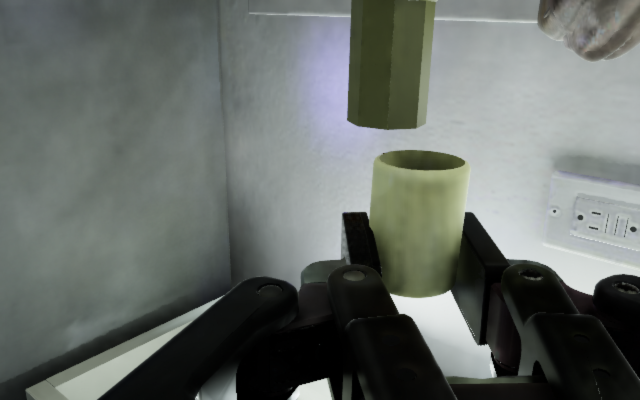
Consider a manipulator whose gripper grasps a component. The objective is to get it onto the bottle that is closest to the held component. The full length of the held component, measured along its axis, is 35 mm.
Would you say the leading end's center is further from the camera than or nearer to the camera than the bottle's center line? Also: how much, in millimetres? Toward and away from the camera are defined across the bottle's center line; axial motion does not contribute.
6 mm nearer

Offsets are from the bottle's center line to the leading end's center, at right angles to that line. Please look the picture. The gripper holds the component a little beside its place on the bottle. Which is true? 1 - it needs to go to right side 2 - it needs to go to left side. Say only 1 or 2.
2

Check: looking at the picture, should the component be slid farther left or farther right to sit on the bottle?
Farther left

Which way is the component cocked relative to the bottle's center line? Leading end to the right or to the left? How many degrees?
0 deg
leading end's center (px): [421, 159]
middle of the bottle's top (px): [385, 122]
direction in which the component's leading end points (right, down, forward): [0.02, -0.95, -0.31]
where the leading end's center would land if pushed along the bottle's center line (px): [424, 128]
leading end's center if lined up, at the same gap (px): [384, 152]
